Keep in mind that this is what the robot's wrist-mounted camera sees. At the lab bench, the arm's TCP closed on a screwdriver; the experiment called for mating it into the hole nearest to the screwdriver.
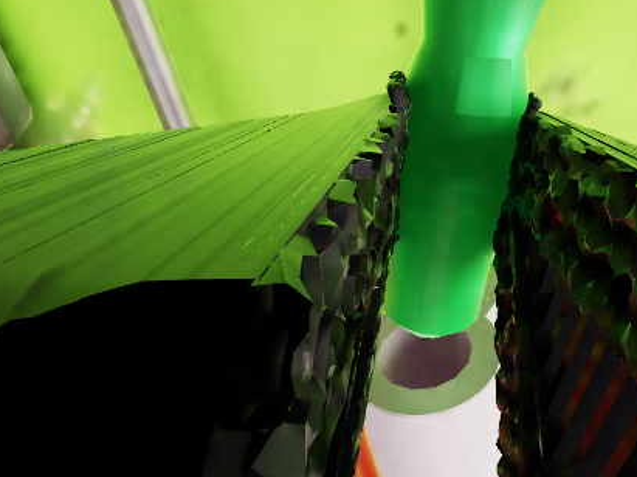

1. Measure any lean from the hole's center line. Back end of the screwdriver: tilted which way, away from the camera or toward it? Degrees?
Toward the camera, 4°

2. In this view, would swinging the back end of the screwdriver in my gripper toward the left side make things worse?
No

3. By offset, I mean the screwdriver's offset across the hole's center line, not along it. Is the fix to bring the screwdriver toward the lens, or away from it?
Away from the lens, 7 mm.

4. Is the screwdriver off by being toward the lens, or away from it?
Toward the lens, 7 mm.

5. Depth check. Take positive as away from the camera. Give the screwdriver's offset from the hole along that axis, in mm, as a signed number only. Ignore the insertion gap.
-7

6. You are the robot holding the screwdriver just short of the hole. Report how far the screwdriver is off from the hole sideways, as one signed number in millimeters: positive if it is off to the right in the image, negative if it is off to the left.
+2 mm

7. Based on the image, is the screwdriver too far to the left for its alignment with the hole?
No
